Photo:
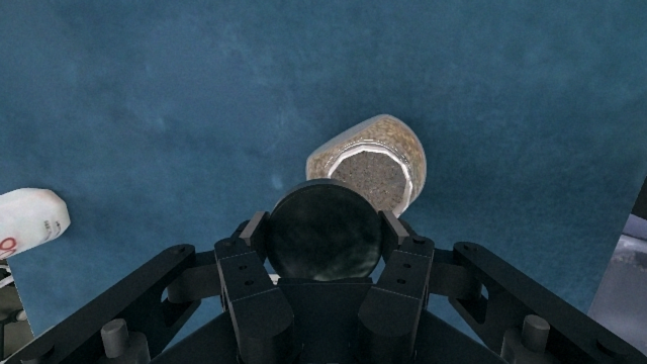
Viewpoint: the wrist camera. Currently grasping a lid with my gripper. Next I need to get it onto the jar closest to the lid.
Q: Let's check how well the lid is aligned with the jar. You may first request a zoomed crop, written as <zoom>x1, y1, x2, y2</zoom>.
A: <zoom>210, 104, 470, 364</zoom>
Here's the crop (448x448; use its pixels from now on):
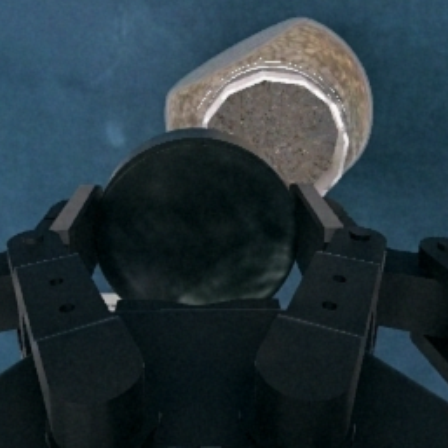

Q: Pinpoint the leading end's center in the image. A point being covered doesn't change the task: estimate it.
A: (196, 219)

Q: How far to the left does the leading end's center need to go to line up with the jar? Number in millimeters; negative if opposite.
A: -26.4

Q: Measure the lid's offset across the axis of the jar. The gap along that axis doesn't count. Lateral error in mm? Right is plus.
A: -26.4 mm

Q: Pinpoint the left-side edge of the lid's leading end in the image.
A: (101, 219)

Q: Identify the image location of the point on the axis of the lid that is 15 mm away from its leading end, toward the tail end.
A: (196, 239)

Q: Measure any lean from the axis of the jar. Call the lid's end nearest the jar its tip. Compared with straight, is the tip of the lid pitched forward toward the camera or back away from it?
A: The tip is pitched back away from the camera.

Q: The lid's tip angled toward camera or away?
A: away

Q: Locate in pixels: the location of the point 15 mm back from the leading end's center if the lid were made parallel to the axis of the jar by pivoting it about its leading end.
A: (191, 242)

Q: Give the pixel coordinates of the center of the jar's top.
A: (272, 150)

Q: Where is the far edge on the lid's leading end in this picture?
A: (196, 303)

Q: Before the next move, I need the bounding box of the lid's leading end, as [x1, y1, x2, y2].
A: [101, 128, 290, 302]

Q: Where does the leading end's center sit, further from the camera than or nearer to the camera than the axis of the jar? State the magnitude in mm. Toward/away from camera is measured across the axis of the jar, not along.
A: further, 14.7 mm

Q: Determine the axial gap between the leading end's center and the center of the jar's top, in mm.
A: 30.0 mm

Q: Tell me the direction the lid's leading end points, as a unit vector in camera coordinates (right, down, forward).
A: [-0.01, -0.23, 0.97]

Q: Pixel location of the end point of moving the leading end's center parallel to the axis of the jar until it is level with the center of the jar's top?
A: (202, 183)

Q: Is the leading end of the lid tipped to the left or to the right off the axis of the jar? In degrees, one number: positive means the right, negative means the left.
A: -6
